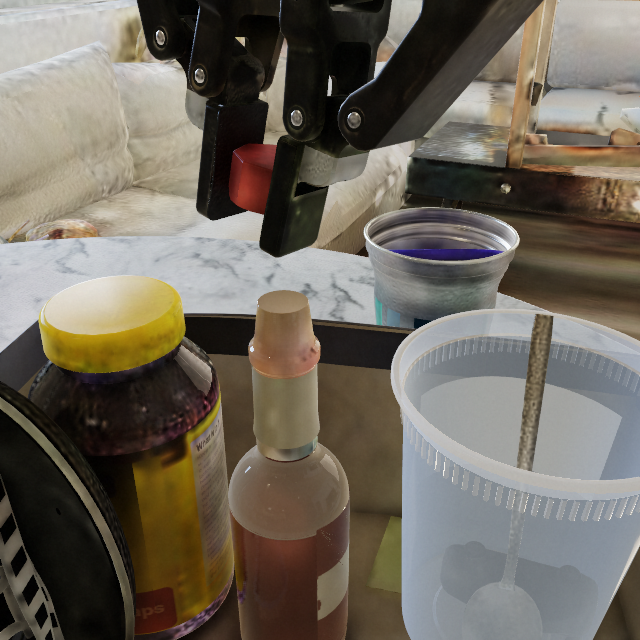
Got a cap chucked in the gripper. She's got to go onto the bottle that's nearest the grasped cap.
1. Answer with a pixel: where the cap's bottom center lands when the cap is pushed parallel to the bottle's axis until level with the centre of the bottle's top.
(270, 301)
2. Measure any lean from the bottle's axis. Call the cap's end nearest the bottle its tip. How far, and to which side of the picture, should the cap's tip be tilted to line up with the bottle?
11° to the right
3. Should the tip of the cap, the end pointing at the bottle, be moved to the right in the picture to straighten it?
Yes
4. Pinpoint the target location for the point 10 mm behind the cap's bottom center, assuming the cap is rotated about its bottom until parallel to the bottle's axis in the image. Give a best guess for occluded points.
(265, 169)
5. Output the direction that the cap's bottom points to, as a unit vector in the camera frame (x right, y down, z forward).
[-0.19, 0.83, 0.52]
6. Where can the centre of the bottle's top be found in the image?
(282, 301)
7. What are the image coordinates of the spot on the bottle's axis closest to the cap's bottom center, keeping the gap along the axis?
(279, 199)
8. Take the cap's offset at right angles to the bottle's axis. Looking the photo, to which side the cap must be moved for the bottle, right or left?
Right
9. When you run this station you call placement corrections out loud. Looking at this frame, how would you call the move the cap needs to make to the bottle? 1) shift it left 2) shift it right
2
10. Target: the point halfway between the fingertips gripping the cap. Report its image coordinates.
(256, 229)
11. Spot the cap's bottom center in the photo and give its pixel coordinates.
(266, 199)
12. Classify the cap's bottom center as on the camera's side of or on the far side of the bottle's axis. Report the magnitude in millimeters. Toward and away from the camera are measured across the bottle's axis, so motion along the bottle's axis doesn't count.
0 mm
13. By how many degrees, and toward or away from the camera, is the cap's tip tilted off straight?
4 degrees, away from the camera.
